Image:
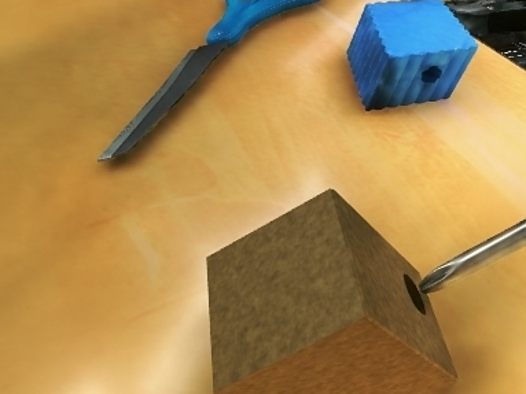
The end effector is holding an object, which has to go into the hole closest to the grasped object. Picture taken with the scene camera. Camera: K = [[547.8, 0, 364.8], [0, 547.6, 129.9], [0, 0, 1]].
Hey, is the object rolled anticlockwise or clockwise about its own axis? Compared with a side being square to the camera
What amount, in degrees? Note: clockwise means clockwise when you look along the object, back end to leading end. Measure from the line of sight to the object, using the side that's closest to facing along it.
Can't tell exactly from this view: probably between 42 deg clockwise and 13 deg clockwise. I'd look again from closer, or from another side.
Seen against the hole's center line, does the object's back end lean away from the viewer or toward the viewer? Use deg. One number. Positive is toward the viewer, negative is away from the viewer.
0
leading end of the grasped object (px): (420, 289)
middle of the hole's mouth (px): (414, 294)
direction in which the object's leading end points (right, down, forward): [-0.85, 0.51, 0.17]
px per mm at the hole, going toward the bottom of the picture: 3.9
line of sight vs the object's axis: 77 deg
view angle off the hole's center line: 77 deg
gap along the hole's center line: 2.2 mm
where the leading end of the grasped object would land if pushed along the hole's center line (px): (413, 293)
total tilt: 1 deg
